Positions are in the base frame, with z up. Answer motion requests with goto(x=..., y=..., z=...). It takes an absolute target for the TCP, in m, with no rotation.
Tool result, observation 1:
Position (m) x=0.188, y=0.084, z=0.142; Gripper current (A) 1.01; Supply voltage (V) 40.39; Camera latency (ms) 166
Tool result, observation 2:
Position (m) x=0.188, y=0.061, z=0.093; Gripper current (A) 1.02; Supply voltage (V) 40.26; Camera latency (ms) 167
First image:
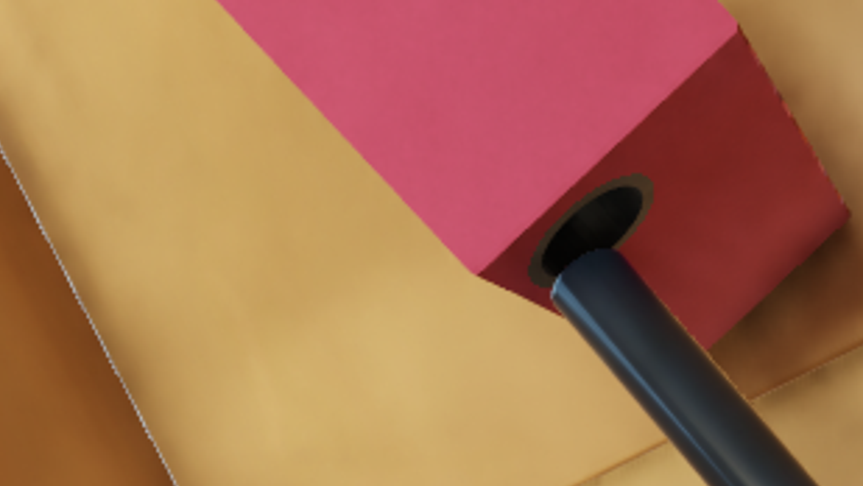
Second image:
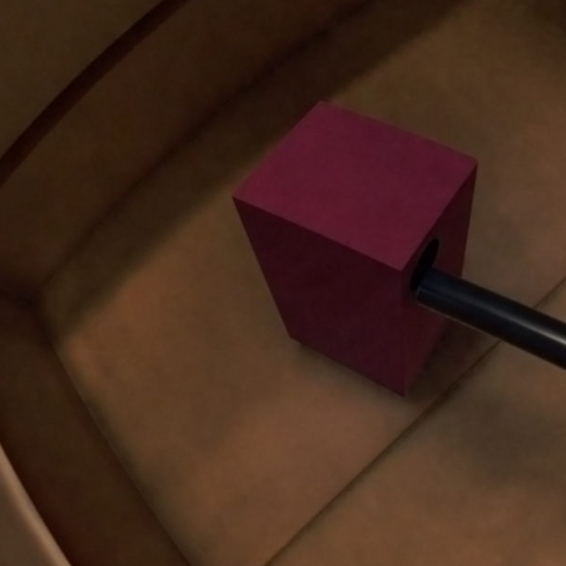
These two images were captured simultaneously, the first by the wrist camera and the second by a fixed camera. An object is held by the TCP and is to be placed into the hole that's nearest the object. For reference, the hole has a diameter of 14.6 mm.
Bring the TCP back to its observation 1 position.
goto(x=0.188, y=0.084, z=0.142)
